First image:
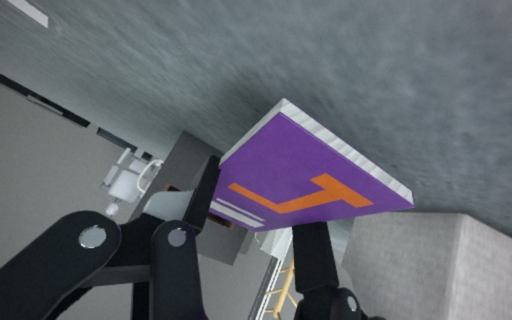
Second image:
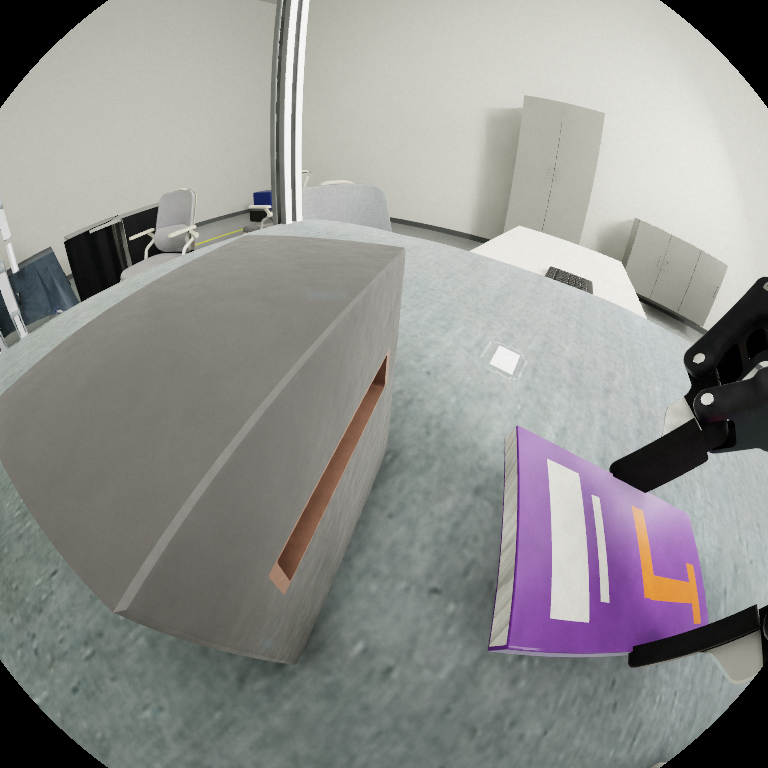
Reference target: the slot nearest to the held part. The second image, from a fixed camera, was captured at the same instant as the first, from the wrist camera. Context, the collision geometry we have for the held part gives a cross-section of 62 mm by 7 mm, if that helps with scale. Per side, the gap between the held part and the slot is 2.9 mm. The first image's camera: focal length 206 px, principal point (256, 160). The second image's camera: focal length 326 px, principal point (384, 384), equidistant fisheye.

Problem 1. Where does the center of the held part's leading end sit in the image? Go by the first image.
(223, 212)
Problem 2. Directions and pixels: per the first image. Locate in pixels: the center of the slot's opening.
(201, 208)
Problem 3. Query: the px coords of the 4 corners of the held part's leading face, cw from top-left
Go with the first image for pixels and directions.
(186, 190), (258, 224), (256, 232), (182, 199)
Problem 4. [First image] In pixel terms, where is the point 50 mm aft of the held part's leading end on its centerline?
(257, 198)
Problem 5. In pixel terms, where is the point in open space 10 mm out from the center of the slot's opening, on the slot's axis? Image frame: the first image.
(203, 209)
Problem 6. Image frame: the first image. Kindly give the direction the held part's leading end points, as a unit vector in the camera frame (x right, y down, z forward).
[-0.51, 0.36, 0.78]
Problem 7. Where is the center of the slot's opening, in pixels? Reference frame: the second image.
(346, 449)
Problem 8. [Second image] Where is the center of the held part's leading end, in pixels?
(509, 522)
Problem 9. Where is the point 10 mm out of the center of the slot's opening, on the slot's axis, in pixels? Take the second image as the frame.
(384, 460)
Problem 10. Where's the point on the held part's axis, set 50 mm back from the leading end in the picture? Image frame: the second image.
(625, 559)
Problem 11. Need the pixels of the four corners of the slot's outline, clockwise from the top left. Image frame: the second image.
(387, 354), (384, 386), (290, 581), (276, 562)
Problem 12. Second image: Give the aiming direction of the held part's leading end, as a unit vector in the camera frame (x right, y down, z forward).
[-0.90, -0.43, -0.04]
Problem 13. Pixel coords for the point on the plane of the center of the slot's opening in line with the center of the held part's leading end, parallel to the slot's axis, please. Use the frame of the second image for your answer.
(338, 478)
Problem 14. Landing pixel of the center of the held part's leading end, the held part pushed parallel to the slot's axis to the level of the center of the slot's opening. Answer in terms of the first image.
(209, 205)
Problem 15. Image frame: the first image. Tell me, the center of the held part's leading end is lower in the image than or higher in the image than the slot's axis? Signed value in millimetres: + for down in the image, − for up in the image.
-1.7
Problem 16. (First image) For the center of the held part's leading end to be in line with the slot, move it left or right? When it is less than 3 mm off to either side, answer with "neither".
Left
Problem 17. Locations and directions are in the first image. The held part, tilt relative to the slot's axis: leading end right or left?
Left
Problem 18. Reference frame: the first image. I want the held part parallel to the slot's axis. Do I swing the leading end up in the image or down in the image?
Up
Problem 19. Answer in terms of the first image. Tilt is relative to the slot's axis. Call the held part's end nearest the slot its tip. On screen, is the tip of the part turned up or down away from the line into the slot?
down
